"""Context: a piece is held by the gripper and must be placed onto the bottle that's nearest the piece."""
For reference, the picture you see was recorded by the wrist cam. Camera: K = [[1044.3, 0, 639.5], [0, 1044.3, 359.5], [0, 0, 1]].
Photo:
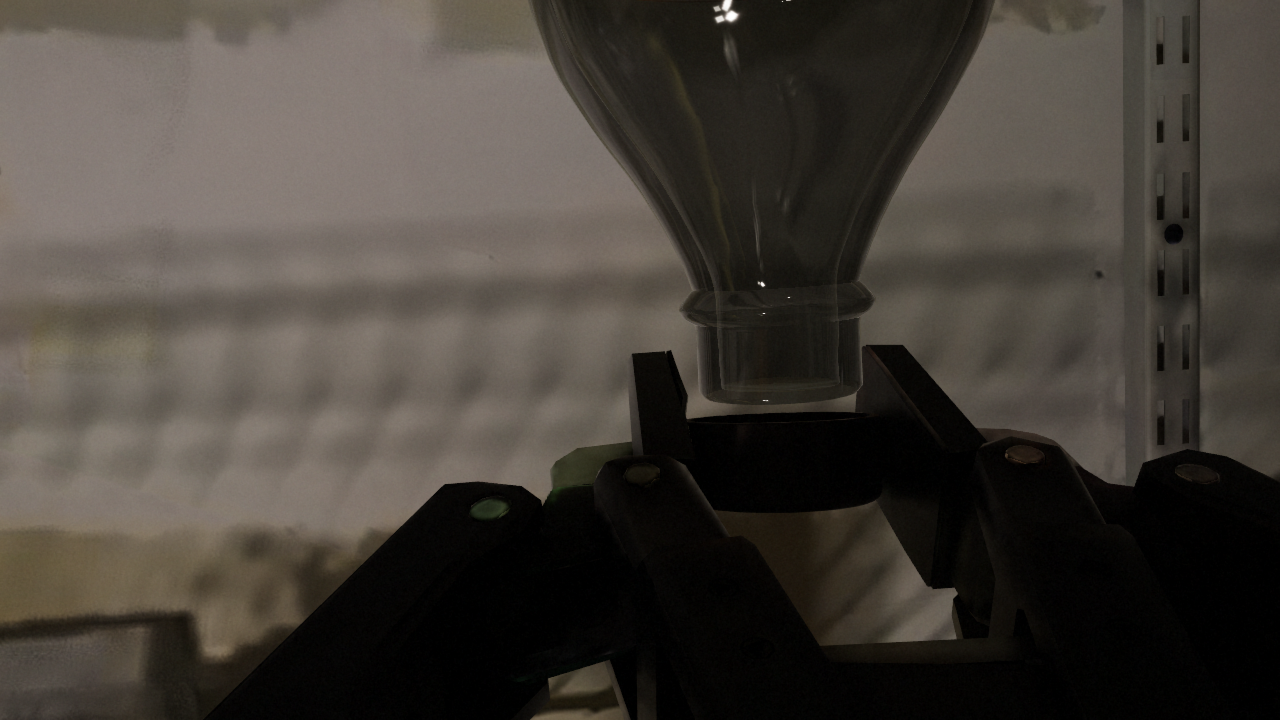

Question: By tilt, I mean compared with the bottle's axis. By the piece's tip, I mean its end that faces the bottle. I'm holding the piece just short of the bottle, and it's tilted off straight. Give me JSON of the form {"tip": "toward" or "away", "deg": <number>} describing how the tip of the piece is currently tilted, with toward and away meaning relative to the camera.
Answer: {"tip": "away", "deg": 6}
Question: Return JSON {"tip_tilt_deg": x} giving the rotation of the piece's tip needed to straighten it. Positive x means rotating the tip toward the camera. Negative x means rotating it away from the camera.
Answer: {"tip_tilt_deg": 6}
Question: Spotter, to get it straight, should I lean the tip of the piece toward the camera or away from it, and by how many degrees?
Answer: Toward the camera, 6°
